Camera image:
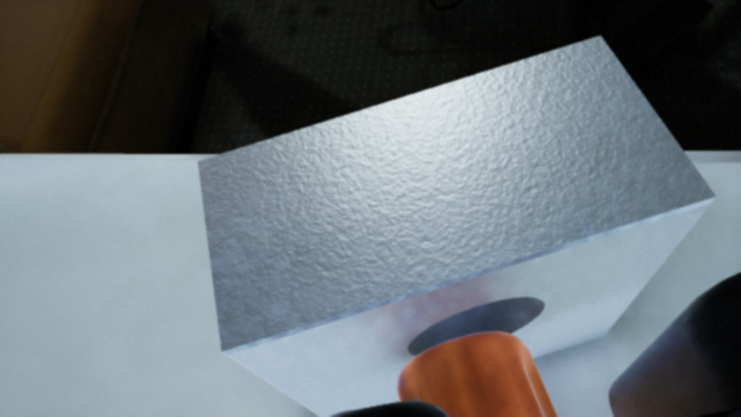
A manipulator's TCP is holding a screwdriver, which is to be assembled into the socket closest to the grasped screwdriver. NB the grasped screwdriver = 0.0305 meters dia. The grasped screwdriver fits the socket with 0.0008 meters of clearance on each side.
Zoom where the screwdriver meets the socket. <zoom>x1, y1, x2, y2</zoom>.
<zoom>350, 127, 640, 417</zoom>
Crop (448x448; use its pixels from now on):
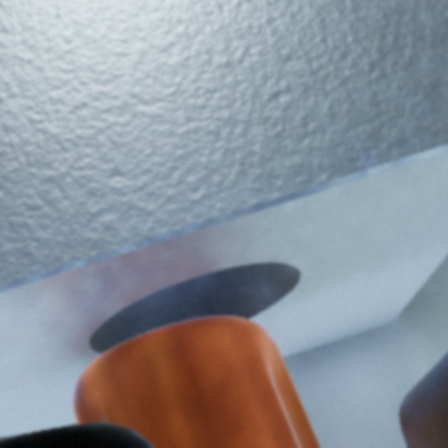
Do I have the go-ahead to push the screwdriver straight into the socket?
No. Shift the screwdriver 6.1 mm right and 1.9 mm closer to the camera. Then slide it straight in.
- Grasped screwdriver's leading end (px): (163, 348)
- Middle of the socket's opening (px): (195, 312)
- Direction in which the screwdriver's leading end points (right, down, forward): [-0.26, -0.82, 0.52]
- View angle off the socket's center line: 75 degrees
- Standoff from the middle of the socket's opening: 2.9 mm
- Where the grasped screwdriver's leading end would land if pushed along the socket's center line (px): (156, 329)
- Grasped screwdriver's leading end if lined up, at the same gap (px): (202, 331)
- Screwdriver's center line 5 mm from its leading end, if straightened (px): (175, 382)
